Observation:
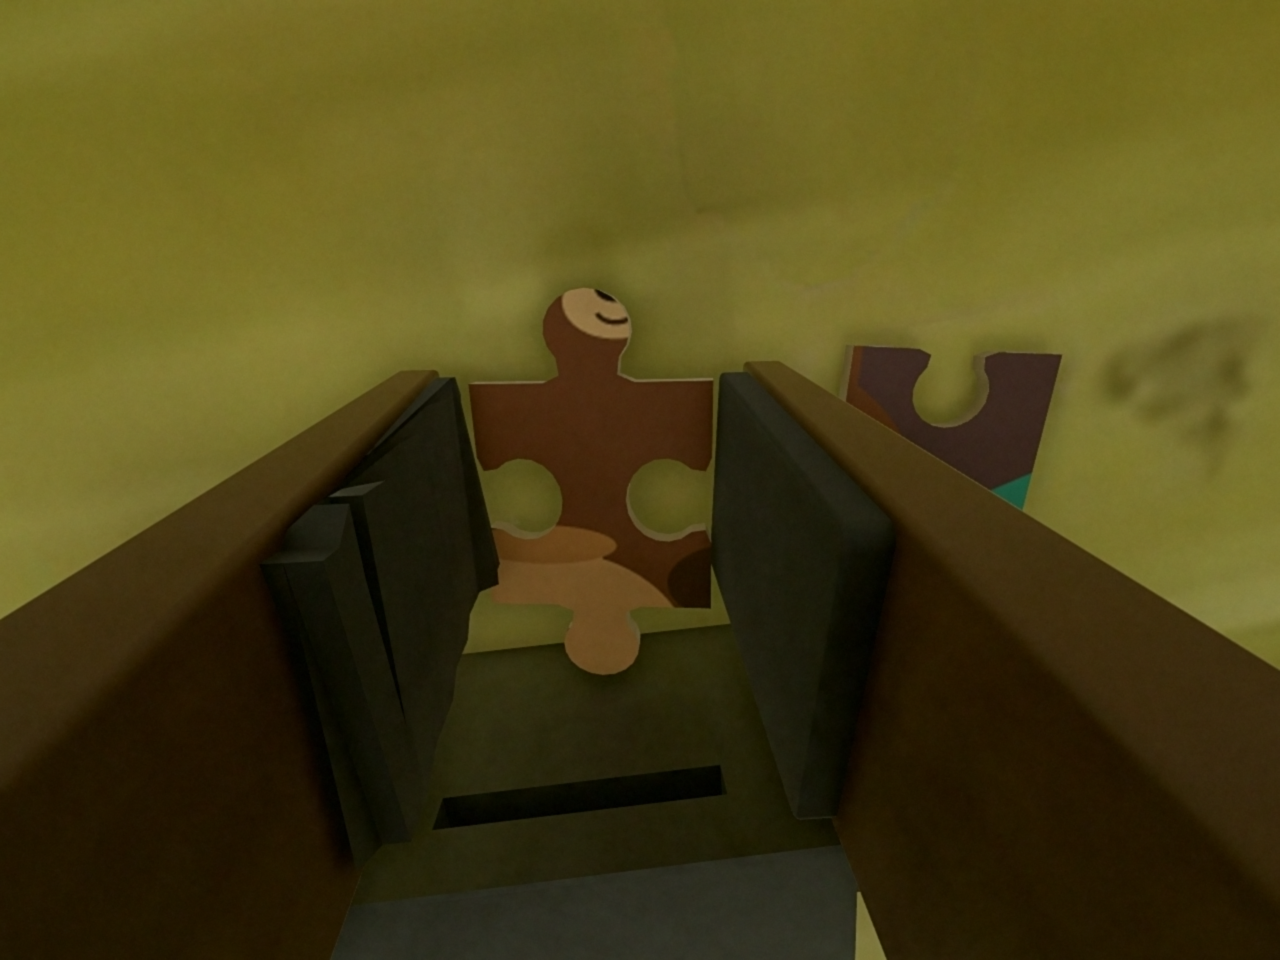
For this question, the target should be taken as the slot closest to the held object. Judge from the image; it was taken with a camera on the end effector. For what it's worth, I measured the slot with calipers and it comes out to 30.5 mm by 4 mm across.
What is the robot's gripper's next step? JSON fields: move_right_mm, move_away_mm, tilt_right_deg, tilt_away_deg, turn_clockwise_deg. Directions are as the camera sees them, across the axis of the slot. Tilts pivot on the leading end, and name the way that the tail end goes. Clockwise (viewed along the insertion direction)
{"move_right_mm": -4.8, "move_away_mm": -18.8, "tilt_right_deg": -4, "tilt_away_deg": -1, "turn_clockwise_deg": -9}

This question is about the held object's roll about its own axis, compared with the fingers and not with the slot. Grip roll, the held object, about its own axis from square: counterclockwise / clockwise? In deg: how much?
clockwise, 9 degrees
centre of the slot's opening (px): [581, 796]
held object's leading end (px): [604, 669]
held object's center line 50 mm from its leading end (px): [585, 288]
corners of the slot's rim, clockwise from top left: [442, 798], [720, 764], [727, 794], [431, 830]
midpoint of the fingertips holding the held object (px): [598, 477]
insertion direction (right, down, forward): [0.09, 0.95, 0.29]
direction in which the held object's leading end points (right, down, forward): [0.03, 0.96, 0.27]
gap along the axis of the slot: 1.7 mm
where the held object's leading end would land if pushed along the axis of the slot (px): [605, 679]
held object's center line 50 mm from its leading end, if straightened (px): [554, 289]
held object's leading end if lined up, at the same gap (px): [579, 783]
